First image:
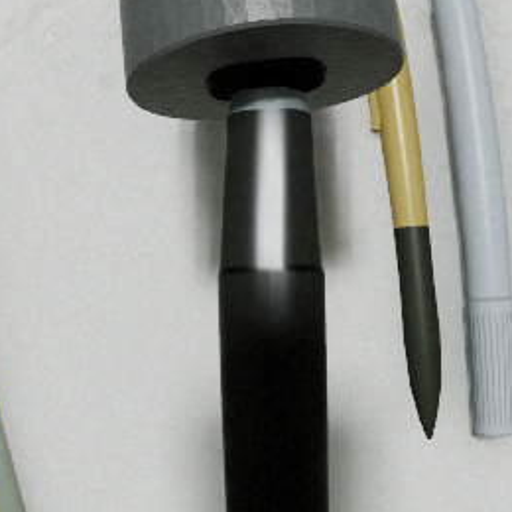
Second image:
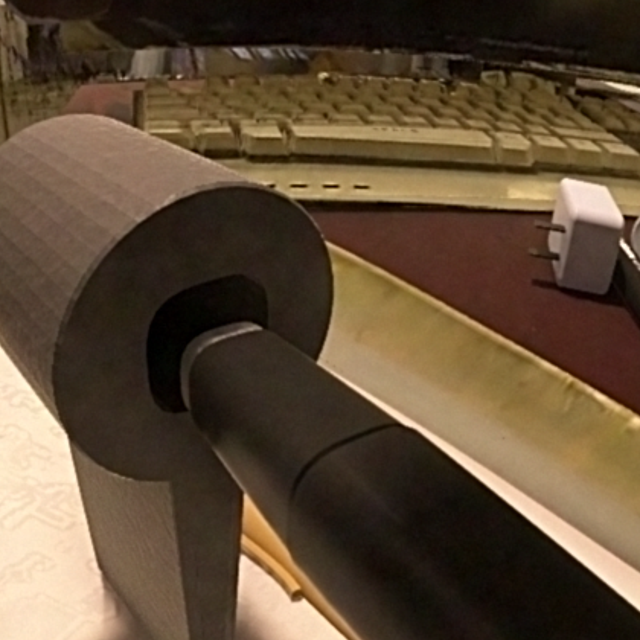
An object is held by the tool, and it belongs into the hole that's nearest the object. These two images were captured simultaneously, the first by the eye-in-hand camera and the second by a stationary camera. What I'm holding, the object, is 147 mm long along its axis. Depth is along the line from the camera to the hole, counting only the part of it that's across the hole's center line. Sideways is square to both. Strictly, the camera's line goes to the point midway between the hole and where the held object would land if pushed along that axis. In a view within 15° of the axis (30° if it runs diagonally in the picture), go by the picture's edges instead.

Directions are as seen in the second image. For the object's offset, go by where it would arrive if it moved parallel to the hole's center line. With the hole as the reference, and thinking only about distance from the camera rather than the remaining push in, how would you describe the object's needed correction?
Closer to the camera

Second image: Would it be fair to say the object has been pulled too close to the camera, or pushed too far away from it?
pushed

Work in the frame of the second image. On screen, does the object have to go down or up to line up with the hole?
Up

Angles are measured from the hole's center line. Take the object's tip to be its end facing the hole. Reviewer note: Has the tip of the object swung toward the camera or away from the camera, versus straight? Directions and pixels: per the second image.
The tip has swung 5° away from the camera.

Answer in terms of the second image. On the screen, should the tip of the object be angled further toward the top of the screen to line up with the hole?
No
